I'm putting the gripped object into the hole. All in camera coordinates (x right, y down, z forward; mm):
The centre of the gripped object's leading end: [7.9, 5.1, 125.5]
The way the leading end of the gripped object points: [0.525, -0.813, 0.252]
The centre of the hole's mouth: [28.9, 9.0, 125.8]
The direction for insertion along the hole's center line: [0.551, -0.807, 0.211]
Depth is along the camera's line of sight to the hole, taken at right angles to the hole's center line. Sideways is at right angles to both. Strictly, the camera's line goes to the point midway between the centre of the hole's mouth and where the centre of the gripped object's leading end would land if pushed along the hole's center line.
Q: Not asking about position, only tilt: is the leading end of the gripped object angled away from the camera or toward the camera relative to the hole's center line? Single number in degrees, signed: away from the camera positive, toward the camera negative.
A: 2

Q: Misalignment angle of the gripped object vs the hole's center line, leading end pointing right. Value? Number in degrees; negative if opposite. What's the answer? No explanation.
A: -2

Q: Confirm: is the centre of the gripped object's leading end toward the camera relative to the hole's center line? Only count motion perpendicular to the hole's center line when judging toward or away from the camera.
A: yes

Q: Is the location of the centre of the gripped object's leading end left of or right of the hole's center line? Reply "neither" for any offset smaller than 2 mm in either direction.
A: left
